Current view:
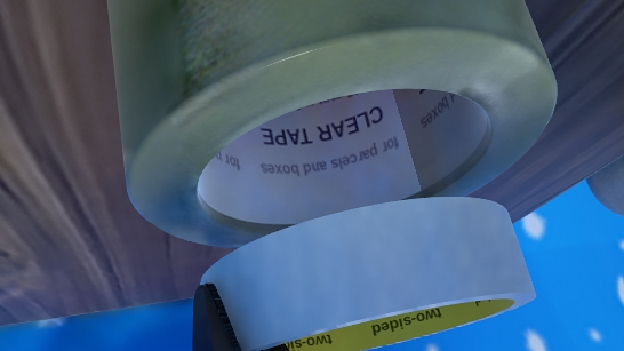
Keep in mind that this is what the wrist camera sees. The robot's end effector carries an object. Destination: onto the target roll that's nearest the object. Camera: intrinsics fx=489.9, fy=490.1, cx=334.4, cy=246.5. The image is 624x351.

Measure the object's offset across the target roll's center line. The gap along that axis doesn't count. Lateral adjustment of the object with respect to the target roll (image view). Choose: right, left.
Right

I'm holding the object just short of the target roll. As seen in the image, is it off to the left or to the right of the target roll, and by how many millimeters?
To the left, 2.9 mm

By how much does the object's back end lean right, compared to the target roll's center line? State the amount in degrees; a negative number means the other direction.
0

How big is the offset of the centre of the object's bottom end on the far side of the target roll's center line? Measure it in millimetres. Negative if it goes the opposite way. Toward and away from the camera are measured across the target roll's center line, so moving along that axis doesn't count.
19.9

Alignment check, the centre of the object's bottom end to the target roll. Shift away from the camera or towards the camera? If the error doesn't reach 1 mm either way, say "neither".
towards
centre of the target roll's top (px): (346, 180)
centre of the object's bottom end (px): (355, 261)
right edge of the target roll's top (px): (547, 131)
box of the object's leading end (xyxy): [200, 196, 508, 303]
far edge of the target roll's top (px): (358, 237)
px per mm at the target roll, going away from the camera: 1.4
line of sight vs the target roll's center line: 67°
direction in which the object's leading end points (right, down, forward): [-0.21, -0.94, 0.28]

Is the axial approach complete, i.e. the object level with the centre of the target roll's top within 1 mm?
no
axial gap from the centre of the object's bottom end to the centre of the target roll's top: 18.9 mm
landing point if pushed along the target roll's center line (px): (342, 206)
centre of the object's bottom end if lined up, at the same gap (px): (361, 242)
